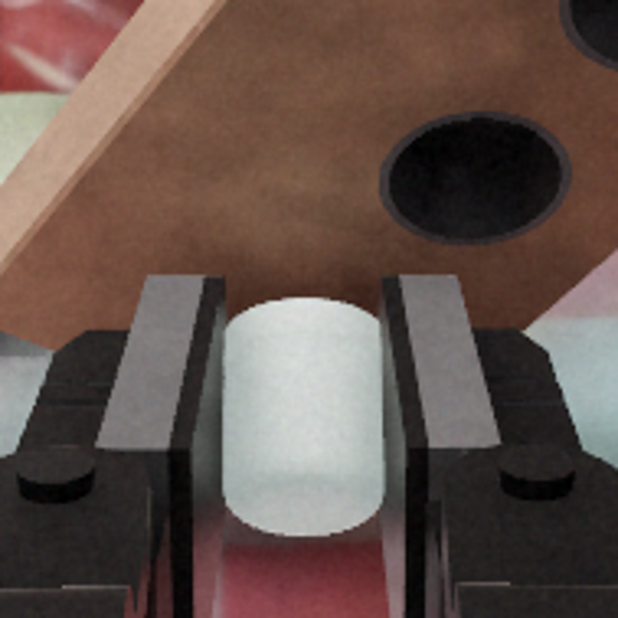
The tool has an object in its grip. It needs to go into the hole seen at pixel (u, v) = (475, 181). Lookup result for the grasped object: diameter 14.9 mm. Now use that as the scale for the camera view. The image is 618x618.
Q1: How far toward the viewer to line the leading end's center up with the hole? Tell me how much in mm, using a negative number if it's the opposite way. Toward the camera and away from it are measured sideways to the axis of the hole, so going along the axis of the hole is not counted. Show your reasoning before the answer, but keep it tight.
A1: Leading end at [305, 339], hole at [475, 181]
Gap along the axis ≈ 12.5 mm
Pushed straight in, it lands at [304, 235]
Its miss has a component of 43.5 px away from the viewer
Scale that way ≈ 7.32 px/mm
Offset = 43.5 / 7.32 = 5.9 mm
So: 5.9
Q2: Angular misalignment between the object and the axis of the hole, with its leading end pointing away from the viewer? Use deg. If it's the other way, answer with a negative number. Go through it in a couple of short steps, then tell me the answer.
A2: If it were straight, the object would be seen about 51° from end-on
It's seen about 61° from end-on
Its back end leans 61 - 51 = 10° away from the viewer, so its leading end points toward the viewer
So: -10
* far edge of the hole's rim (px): [476, 239]
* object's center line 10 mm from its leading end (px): [304, 441]
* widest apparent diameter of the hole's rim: 173 px
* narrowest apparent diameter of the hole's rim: 119 px
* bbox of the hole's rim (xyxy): [389, 119, 561, 239]
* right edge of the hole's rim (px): [561, 175]
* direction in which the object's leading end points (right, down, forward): [-0.01, -0.79, 0.61]
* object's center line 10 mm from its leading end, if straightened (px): [307, 431]
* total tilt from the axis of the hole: 10°
